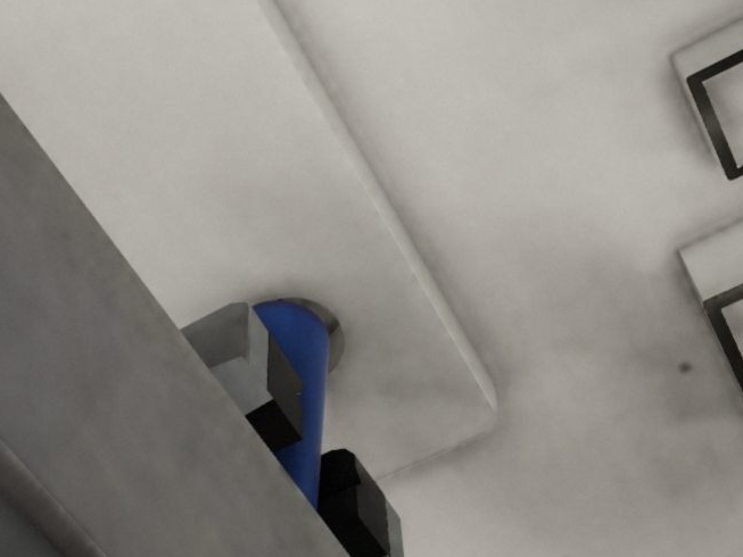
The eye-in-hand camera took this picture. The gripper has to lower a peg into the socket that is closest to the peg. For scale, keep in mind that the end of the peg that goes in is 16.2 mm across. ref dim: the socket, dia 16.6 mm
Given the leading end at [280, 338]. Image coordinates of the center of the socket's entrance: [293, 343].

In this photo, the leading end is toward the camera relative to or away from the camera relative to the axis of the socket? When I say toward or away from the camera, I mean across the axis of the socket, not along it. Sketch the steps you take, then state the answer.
Leading end at [280, 338], socket at [293, 343]
Gap along the axis ≈ 2.9 mm
Pushed straight in, it lands at [281, 330]
Its miss has a component of 11.6 px toward the camera
Scale that way ≈ 5.2 px/mm
Offset = 11.6 / 5.2 = 2.2 mm
Answer: toward

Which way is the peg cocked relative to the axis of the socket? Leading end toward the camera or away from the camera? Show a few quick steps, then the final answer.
If it were straight, the peg would be seen about 30° from end-on
It's seen about 37° from end-on
Its rear end leans 37 - 30 = 7° away from the camera, so its leading end points toward the camera
Answer: toward

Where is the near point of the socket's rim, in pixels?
[298, 298]

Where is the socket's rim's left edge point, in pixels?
[243, 337]

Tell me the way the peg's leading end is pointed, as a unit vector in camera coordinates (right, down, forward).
[0.05, -0.64, 0.77]

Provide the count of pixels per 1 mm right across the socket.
6.0
